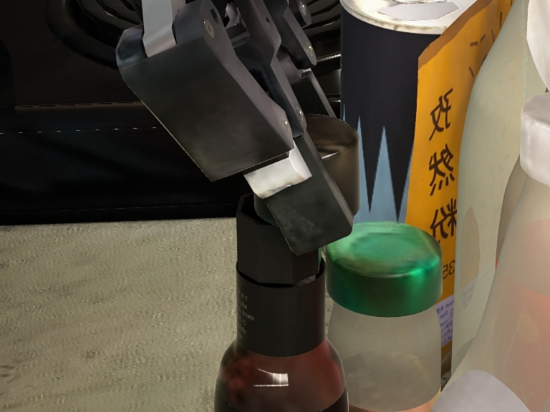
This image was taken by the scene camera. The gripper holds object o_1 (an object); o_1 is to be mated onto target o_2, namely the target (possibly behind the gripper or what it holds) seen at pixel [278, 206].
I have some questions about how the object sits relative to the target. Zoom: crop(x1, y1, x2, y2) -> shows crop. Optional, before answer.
crop(160, 90, 400, 330)
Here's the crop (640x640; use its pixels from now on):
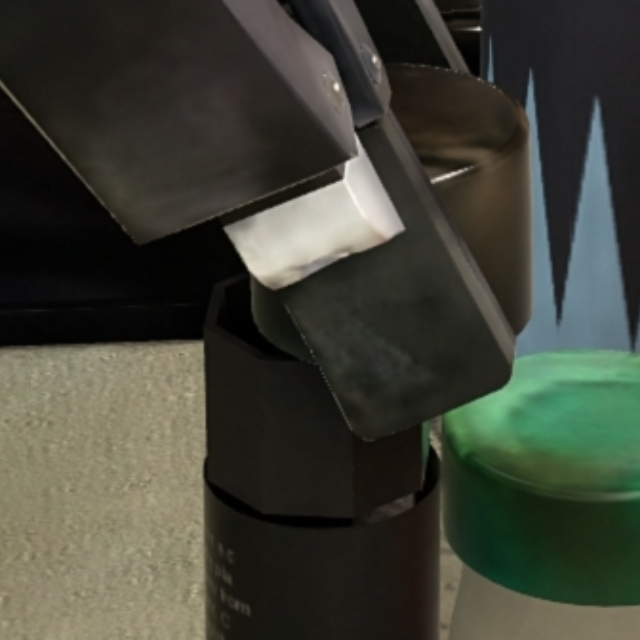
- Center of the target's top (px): (317, 309)
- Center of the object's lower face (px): (392, 308)
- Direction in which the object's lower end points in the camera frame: [0.03, 0.88, 0.47]
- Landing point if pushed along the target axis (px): (392, 341)

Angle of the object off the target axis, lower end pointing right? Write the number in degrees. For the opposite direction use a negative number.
1

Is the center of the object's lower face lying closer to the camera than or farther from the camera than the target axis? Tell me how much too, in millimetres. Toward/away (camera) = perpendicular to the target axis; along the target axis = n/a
Closer, 8.3 mm

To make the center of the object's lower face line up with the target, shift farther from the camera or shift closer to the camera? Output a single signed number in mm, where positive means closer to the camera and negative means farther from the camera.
-8.3
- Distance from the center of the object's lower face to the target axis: 12.5 mm
